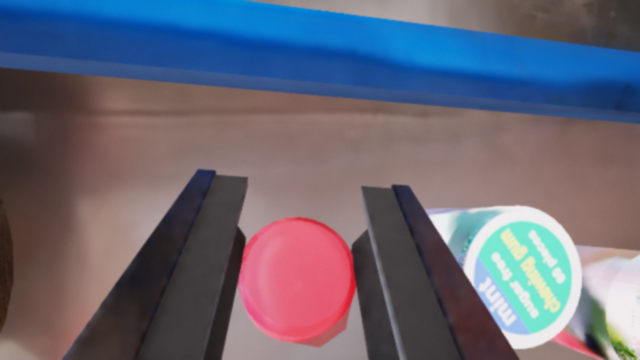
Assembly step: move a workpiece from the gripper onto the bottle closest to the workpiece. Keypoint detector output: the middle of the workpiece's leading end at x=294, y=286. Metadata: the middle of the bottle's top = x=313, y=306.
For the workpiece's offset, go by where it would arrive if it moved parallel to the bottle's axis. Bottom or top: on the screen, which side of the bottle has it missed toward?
top
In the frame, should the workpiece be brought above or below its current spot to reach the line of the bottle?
Below
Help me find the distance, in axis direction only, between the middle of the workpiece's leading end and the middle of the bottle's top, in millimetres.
6.0 mm
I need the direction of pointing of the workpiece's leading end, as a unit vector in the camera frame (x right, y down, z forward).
[-0.10, 0.40, 0.91]
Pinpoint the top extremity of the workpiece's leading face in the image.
x=293, y=235
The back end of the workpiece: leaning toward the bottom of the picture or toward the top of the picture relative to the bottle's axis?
Up
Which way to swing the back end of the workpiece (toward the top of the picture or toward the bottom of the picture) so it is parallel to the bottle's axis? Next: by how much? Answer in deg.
Down, 19°
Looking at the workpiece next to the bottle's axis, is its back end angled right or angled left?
Left
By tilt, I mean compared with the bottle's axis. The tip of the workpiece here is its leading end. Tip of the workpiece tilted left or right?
Right
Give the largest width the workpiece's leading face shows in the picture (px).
107 px
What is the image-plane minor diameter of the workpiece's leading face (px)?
105 px
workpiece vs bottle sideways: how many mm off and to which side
6.8 mm, left
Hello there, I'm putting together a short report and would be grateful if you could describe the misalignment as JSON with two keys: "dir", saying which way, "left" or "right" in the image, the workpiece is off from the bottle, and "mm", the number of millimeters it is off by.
{"dir": "left", "mm": 6.8}
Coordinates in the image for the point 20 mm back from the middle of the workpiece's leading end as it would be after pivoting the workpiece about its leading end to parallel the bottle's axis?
x=308, y=300
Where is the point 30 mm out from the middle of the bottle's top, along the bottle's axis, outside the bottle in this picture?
x=341, y=333
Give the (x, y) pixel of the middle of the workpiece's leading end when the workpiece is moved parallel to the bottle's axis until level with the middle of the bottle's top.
x=290, y=283
